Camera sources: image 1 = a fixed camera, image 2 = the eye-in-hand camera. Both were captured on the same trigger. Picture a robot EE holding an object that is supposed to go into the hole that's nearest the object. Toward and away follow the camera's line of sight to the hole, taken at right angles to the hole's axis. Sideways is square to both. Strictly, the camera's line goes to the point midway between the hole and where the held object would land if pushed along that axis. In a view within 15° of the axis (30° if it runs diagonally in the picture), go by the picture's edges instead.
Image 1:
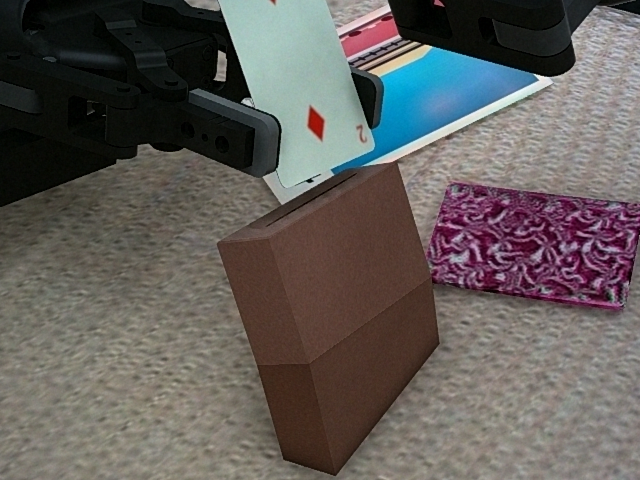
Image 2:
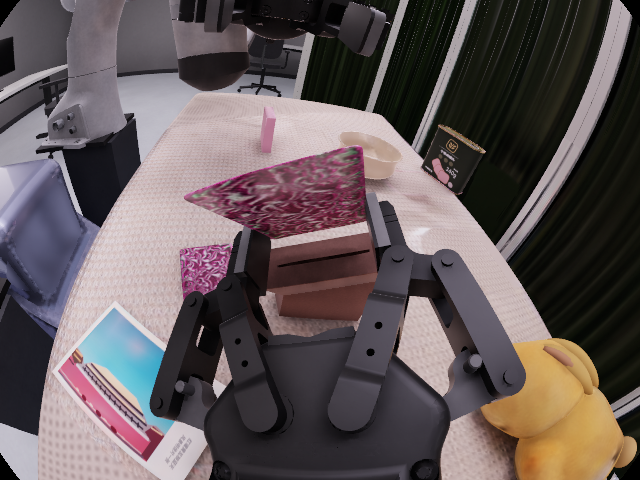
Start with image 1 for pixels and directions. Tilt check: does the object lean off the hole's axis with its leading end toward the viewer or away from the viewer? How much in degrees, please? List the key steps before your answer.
If it were straight, the object would be seen about 79° from end-on
It's seen about 86° from end-on
Its rear end leans 86 - 79 = 7° away from the viewer, so its leading end points toward the viewer
Answer: Toward, 7°

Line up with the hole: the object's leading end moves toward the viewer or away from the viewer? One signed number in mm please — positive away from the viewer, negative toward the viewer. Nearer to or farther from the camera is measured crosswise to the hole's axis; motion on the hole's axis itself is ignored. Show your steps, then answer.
Image 1: leading end at (331, 168), hole at (312, 199)
Image 2: leading end at (319, 230), hole at (322, 258)
Let g be the gap along the axis, d the offset away from image 1's camera, and s the offset to the right in image 1
s ≈ 10.0 mm
In image 1 it looks 8.6 mm out along the axis: 0.98 g + 0.2 d = 8.6
In image 2 it looks 6.8 mm across the axis (right is positive): -0.95 d - 0.33 s = 6.8
Solving: g = 10.9 mm, d = -10.6 mm
Answer: +10.6

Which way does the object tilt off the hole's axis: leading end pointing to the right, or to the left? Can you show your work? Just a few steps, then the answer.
Leading end at (331, 168)
50 mm back along its center line: (286, 38)
If it were straight, that would be at (290, 37)
The difference has a component of 4.6 px to the left
At about 2.78 px/mm, that's 4.6 / 2.78 = 1.7 mm
Its rear end leans asin(1.7 / 50) = 2° that way, so its leading end points to the right
Answer: Right
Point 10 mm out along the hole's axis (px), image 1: (304, 174)
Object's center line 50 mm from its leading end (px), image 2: (296, 206)
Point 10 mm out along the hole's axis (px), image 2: (320, 255)
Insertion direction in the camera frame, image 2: [0.13, 0.27, 0.95]
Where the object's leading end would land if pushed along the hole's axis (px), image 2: (321, 235)
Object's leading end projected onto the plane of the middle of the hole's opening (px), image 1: (340, 196)

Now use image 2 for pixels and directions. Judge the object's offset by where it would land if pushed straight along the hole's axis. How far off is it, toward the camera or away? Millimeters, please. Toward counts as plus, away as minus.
-13.4 mm
